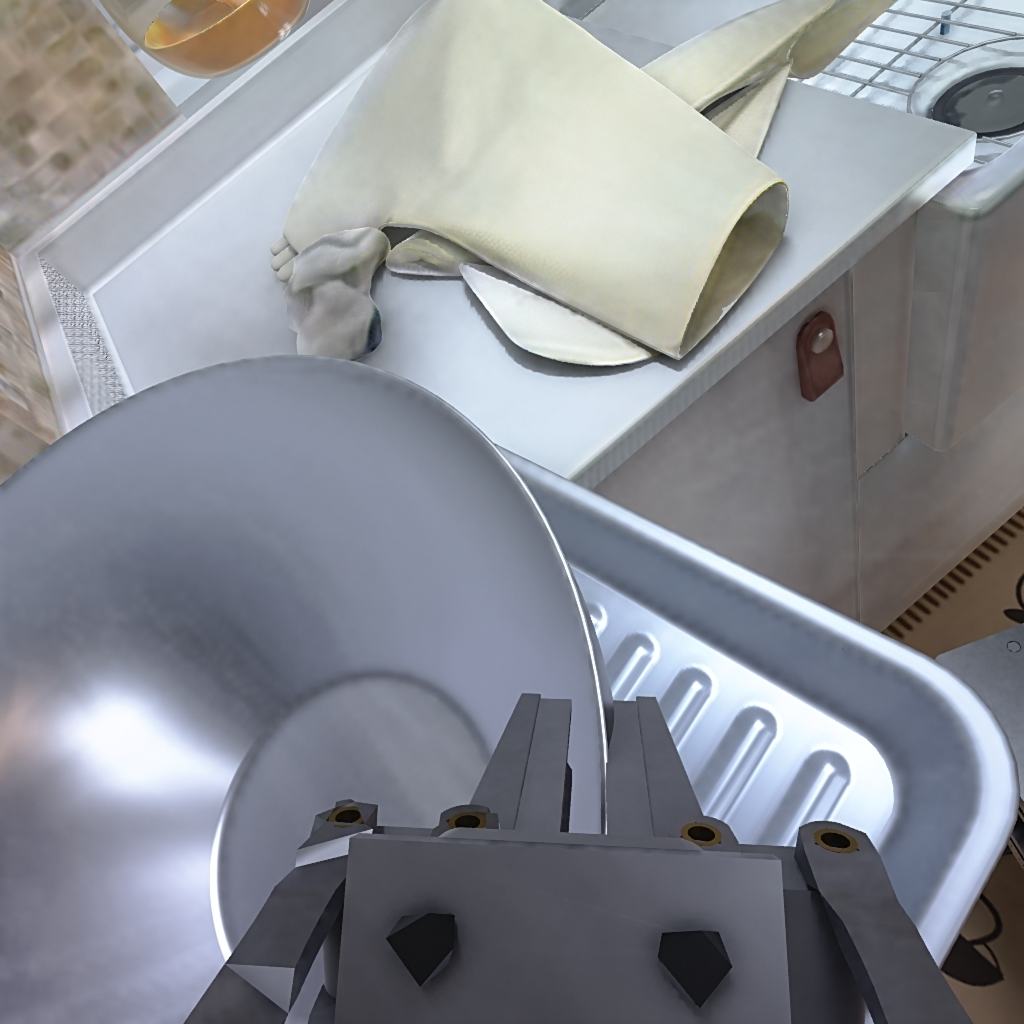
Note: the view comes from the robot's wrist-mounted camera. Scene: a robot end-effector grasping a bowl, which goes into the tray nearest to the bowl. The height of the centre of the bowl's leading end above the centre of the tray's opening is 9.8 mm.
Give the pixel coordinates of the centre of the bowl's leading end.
(353, 834)
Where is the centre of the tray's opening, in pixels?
(429, 783)
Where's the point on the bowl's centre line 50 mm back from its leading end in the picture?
(275, 822)
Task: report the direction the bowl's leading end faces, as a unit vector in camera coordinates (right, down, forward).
[0.37, 0.44, 0.82]
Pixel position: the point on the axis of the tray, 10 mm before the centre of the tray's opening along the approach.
(417, 778)
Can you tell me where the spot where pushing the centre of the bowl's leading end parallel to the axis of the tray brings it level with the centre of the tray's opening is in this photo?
(366, 837)
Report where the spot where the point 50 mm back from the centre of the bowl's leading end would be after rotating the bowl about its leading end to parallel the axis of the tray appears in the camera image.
(275, 813)
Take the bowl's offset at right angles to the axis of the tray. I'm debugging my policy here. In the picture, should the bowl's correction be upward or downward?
Upward
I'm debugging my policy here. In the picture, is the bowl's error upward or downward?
Downward
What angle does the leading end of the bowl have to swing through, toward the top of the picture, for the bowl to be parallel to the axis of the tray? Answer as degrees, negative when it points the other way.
-3
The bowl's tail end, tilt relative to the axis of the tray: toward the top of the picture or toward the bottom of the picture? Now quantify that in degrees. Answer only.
Down, 3 deg
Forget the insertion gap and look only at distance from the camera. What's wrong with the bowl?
Too far from the camera.
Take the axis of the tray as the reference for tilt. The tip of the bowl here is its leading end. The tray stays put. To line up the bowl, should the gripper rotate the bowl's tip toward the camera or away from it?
Rotate the tip 2° toward the camera.
